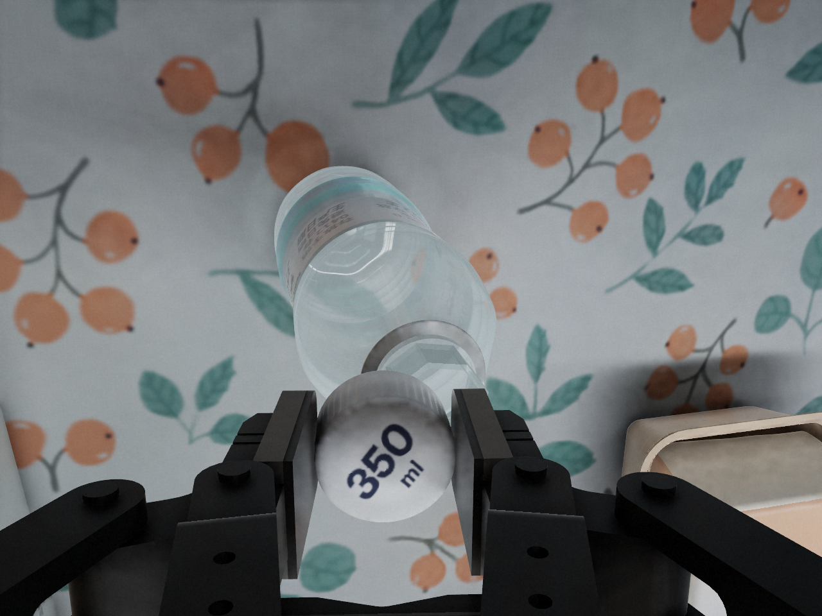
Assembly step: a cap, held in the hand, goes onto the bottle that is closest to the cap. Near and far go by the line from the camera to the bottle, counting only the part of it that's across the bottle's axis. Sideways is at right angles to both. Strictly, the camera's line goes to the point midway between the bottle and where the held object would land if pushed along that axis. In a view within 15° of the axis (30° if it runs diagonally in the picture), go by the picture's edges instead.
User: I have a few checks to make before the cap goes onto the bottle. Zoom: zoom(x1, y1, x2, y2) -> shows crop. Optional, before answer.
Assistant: zoom(130, 206, 540, 616)
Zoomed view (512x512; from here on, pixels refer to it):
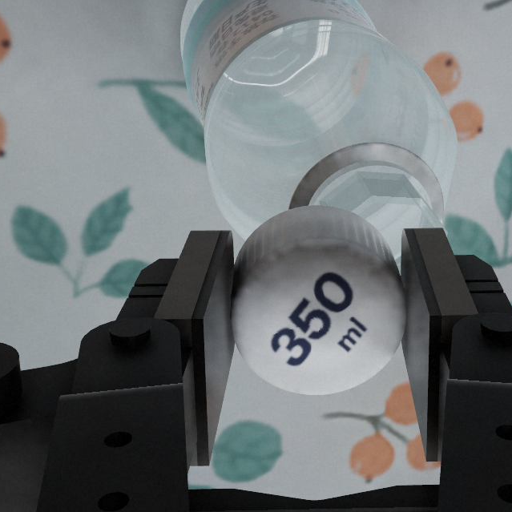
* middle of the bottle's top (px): [385, 252]
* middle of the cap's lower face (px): [314, 281]
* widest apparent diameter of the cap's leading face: 165 px
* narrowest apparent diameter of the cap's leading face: 148 px
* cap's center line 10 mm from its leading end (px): [318, 308]
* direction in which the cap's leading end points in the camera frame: [-0.10, -0.30, 0.95]
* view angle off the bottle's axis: 32.6°
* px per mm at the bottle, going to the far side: 4.6
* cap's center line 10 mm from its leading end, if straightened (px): [326, 310]
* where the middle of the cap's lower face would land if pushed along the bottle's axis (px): [310, 269]
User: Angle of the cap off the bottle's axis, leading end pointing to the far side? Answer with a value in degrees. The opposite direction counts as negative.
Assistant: 6.1
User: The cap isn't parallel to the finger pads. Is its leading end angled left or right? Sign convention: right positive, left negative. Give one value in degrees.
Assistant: -3.8
